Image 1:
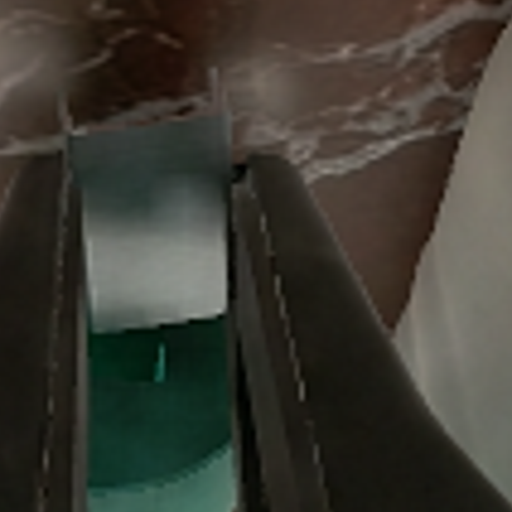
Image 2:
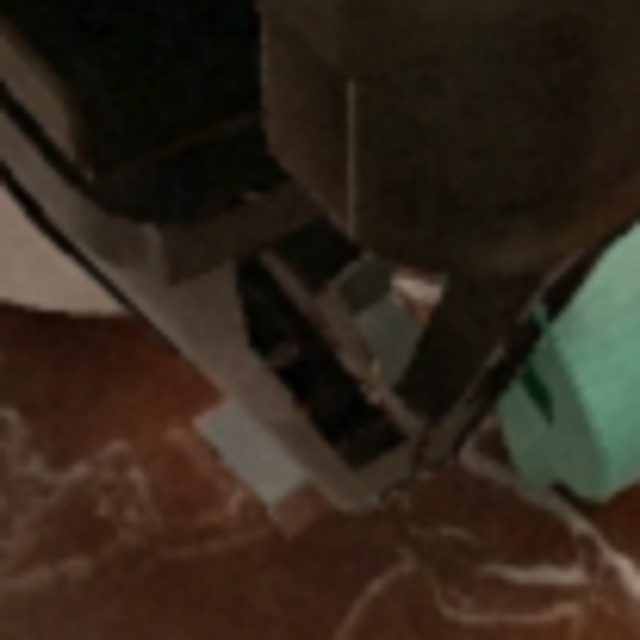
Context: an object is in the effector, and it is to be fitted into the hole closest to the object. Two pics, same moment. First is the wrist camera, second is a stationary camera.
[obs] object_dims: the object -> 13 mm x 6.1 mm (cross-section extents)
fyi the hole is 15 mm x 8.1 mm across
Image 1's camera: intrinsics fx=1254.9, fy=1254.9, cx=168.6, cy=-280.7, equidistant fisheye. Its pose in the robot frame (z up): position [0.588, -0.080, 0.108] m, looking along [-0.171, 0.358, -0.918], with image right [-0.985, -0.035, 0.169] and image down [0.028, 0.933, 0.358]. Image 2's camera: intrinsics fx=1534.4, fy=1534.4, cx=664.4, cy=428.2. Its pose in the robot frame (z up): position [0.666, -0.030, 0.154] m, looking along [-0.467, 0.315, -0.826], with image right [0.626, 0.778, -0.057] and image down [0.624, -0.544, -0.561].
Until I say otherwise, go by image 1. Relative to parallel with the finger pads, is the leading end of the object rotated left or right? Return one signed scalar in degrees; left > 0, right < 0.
-2

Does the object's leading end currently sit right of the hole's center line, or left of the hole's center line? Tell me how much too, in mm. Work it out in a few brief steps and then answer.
Leading end at (156, 299), hole at (83, 341)
Gap along the axis ≈ 6.2 mm
Pushed straight in, it lands at (149, 343)
Its miss has a component of 65.4 px right
Scale that way ≈ 10.92 px/mm
Offset = 65.4 / 10.92 = 6.0 mm
So: Right, 6.0 mm

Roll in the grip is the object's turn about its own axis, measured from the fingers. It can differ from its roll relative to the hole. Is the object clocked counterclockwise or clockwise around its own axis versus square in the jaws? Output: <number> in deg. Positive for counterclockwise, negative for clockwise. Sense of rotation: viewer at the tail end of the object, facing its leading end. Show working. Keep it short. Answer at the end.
Across its leading end, its midline runs from (84, 310) to (227, 288)
Square in the fingers, that would run from (83, 303) to (228, 294)
So it's rolled about 8° counterclockwise
So: +8

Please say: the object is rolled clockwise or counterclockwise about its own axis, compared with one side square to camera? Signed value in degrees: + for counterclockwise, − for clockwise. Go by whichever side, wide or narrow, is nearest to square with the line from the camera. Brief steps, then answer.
Across its leading end, its midline runs from (84, 310) to (227, 288)
Square to the camera, that would run from (83, 303) to (228, 294)
So it's rolled about 8° counterclockwise
So: +8

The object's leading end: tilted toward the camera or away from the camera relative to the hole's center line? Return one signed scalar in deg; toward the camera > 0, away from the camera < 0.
-1

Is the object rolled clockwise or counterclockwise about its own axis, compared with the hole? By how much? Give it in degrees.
Counterclockwise, 13°

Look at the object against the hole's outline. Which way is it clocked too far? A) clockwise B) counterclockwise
B

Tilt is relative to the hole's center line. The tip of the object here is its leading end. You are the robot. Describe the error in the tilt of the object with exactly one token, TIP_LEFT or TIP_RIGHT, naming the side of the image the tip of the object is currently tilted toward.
TIP_RIGHT

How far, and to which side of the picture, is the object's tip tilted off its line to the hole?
9° to the right
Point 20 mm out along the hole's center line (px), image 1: (101, 184)
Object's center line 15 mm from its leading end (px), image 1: (148, 177)
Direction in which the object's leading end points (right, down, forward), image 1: [0.04, 0.94, 0.35]
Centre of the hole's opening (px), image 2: (512, 355)
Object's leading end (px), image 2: (428, 343)
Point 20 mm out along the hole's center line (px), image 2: (336, 454)
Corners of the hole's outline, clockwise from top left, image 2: (471, 280), (552, 394), (552, 428), (475, 318)
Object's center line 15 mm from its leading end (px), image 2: (309, 431)
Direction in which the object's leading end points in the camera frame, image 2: [0.73, -0.60, 0.33]
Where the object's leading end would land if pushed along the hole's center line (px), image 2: (481, 314)

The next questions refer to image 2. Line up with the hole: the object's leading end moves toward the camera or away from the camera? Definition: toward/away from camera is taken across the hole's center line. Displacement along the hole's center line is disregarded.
Toward

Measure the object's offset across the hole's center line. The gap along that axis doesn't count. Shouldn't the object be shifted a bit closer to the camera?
Yes
